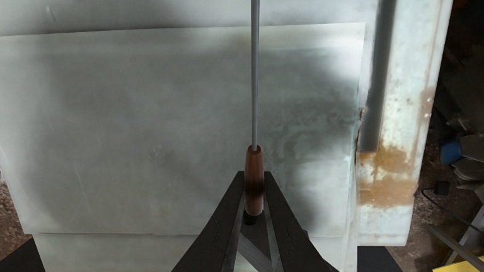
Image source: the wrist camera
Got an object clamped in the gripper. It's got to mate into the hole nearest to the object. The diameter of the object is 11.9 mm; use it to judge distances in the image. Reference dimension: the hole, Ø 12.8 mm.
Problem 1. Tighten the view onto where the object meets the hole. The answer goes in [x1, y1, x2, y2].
[190, 160, 290, 260]
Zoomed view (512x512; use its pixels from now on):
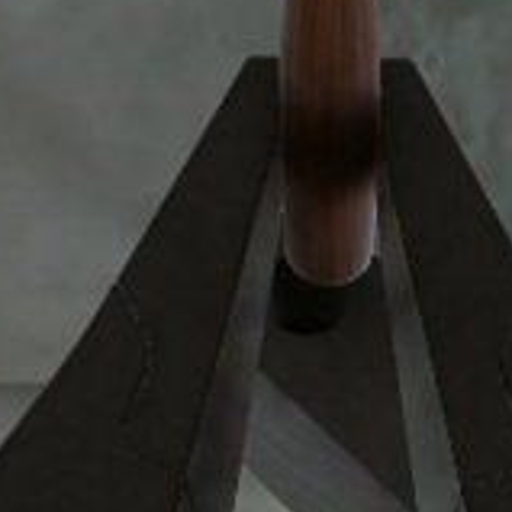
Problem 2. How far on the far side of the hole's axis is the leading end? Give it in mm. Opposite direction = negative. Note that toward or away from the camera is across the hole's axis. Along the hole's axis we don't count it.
0.0
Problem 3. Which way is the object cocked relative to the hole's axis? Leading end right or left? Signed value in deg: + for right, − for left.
0.1
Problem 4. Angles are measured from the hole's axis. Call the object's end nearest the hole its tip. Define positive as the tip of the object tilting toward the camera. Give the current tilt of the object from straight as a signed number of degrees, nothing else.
-6.6
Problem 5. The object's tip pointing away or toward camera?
away
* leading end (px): (328, 248)
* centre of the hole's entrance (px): (305, 291)
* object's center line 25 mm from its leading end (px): (329, 167)
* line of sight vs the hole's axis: 26.6°
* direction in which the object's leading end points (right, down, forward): [0.04, 0.63, 0.77]
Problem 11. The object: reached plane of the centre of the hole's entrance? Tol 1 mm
no
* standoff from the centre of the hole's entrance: 12.4 mm
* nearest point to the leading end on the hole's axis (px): (304, 248)
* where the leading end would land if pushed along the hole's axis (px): (328, 291)
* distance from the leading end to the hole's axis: 3.2 mm
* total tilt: 6.6°
